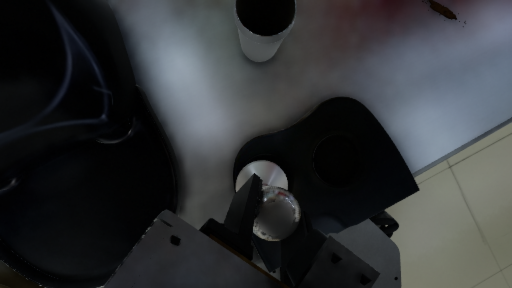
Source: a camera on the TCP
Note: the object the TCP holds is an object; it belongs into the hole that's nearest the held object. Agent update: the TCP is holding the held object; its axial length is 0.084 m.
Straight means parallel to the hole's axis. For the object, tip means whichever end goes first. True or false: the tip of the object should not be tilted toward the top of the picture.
True
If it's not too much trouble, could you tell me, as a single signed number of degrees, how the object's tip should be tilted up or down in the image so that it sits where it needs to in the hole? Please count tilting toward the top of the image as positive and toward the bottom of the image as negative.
-8°
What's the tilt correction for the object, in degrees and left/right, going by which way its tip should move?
2° right
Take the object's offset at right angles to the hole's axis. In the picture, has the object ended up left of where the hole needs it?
Yes
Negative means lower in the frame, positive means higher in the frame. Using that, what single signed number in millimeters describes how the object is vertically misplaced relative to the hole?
-2.2 mm
